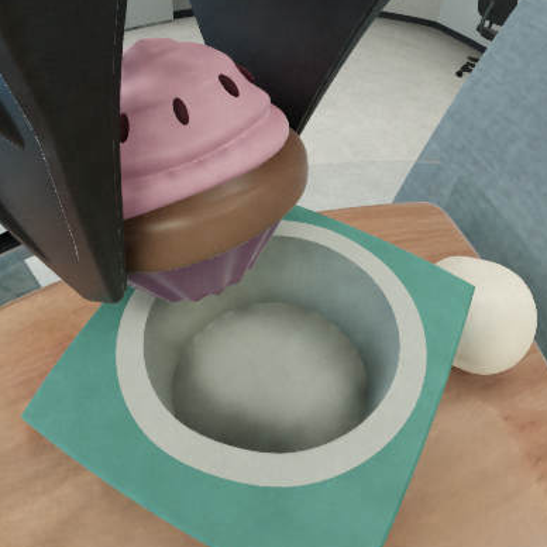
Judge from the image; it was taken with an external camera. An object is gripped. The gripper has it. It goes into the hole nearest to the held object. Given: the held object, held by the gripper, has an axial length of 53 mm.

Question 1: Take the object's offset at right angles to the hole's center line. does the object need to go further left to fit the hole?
no
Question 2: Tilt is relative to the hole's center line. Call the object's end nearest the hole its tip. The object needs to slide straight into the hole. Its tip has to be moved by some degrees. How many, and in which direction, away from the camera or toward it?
7 degrees, away from the camera.
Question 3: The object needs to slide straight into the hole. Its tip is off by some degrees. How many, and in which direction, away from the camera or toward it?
7 degrees, toward the camera.
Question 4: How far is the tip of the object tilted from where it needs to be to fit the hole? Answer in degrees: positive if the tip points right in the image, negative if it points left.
+6°
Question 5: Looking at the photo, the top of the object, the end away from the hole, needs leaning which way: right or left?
right
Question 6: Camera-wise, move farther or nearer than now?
Nearer
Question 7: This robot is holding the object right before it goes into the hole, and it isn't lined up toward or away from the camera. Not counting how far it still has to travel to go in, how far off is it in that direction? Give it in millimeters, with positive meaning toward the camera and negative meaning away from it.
-18.2 mm
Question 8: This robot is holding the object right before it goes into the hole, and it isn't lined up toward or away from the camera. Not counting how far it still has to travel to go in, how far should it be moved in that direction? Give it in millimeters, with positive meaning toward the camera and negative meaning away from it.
+18.2 mm
